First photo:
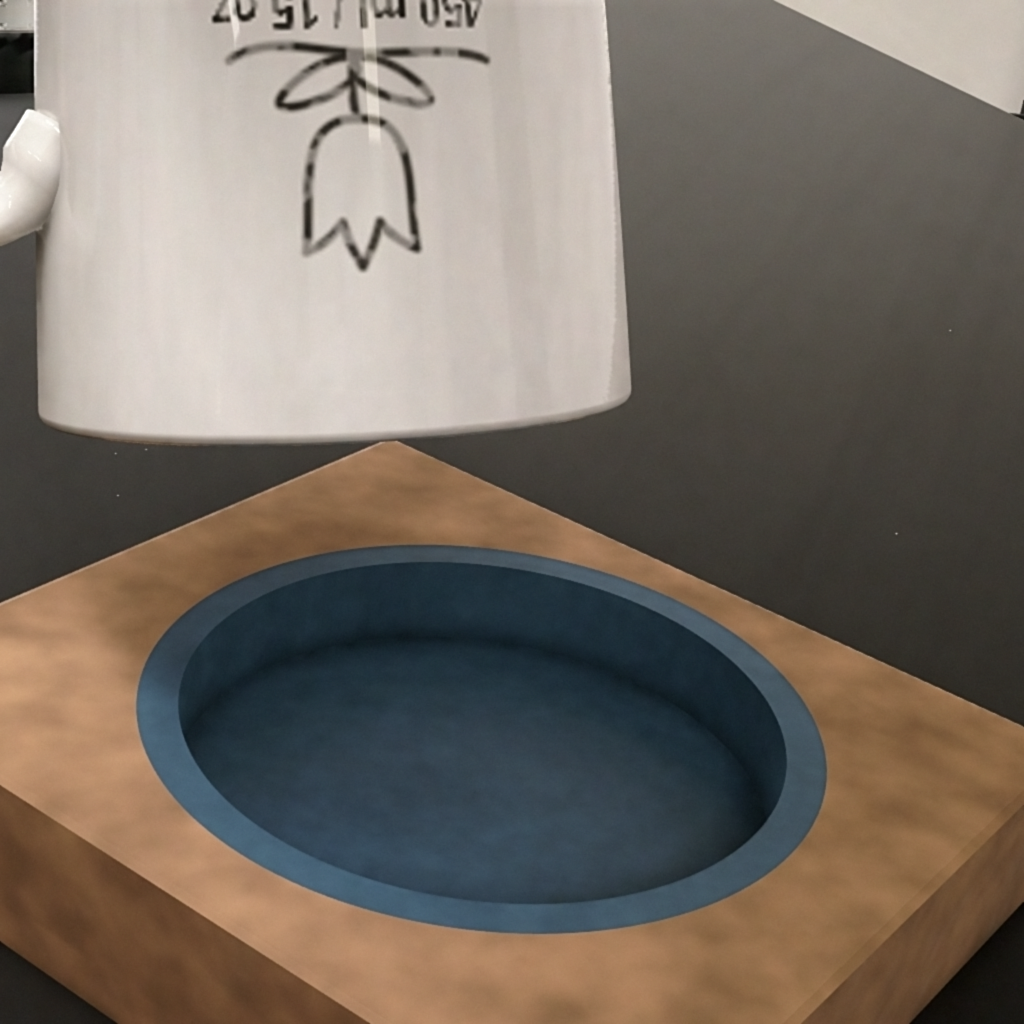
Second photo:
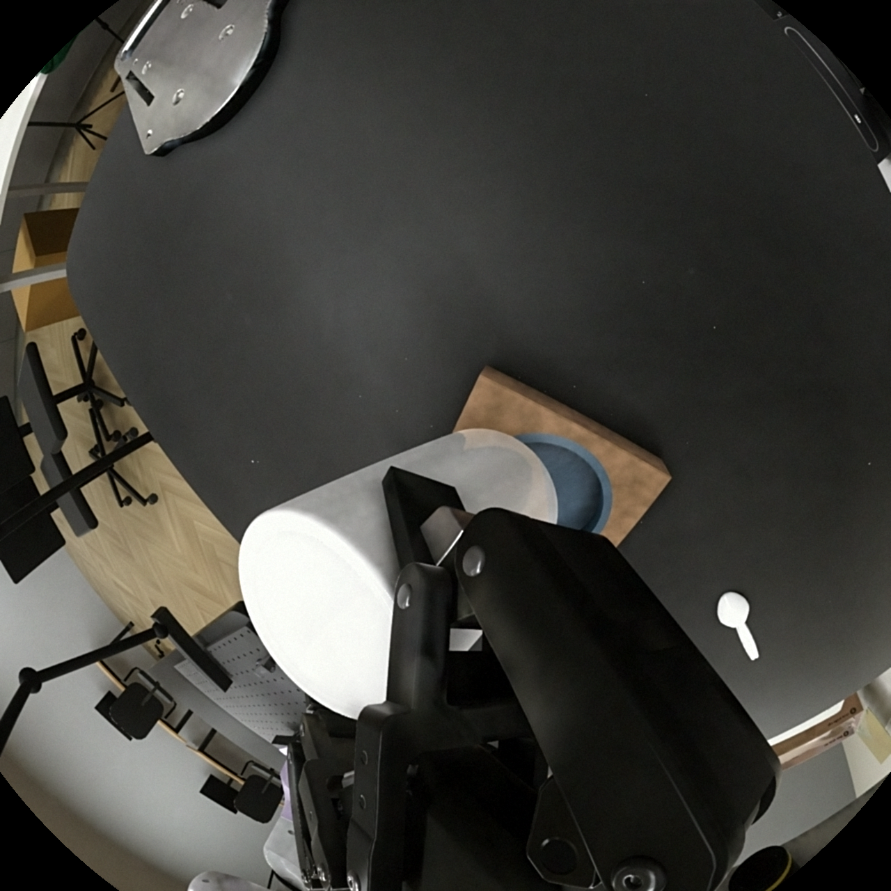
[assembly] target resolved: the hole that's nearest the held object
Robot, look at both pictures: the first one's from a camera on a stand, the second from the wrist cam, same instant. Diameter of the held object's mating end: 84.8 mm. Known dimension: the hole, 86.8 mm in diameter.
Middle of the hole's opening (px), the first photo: (485, 711)
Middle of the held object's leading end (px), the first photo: (338, 407)
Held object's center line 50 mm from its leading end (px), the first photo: (323, 54)
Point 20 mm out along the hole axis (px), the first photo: (502, 590)
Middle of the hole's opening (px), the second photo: (536, 504)
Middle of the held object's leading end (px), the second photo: (481, 505)
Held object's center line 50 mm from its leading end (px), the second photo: (439, 537)
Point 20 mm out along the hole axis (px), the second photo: (534, 523)
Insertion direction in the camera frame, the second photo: [0.24, -0.41, 0.88]
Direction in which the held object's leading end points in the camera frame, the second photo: [0.44, -0.13, 0.89]
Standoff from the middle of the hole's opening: 33.7 mm
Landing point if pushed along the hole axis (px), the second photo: (489, 476)
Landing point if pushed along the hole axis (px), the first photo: (319, 607)
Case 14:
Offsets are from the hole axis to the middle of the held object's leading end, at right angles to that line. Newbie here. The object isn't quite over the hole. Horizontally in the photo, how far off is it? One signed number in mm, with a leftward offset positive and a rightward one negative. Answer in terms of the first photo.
+26.0 mm
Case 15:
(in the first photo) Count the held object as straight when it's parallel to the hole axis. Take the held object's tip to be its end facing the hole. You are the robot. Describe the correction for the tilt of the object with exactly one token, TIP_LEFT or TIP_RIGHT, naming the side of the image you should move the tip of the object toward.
TIP_LEFT
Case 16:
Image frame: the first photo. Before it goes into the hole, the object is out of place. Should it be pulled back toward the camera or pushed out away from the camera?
Pulled back
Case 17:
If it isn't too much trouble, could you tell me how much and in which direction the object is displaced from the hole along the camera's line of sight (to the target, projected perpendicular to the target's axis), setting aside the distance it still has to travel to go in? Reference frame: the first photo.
23.8 mm away from the camera
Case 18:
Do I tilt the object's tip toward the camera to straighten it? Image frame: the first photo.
No.
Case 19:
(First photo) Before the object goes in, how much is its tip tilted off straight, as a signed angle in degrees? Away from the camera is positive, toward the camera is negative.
-17°
